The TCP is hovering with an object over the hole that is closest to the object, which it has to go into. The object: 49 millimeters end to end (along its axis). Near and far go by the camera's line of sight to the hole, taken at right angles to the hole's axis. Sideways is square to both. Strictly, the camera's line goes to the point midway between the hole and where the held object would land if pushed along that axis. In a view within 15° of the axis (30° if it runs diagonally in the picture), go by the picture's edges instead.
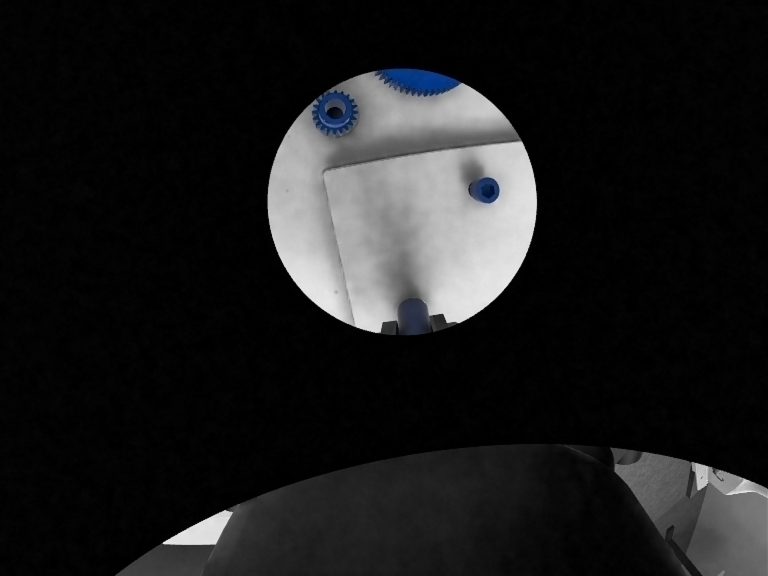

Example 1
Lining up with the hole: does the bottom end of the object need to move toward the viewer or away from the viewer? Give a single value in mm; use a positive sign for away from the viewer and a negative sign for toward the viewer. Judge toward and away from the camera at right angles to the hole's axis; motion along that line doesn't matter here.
2.1

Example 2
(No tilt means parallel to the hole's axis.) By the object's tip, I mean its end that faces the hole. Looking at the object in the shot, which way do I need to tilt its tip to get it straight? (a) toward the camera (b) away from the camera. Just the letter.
b

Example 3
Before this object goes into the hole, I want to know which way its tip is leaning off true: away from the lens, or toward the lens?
Toward the lens

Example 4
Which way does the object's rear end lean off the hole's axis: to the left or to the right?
Left

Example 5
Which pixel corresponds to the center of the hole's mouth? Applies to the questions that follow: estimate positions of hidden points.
[412, 312]

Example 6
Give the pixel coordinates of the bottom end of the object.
[412, 311]

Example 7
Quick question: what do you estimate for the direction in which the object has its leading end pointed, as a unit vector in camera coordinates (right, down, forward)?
[0.01, -0.45, 0.89]

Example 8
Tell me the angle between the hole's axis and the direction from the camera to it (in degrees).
25

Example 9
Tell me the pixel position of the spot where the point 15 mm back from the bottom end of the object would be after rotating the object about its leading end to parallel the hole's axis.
[419, 322]

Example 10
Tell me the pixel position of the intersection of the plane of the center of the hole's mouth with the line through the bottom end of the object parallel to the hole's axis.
[411, 309]
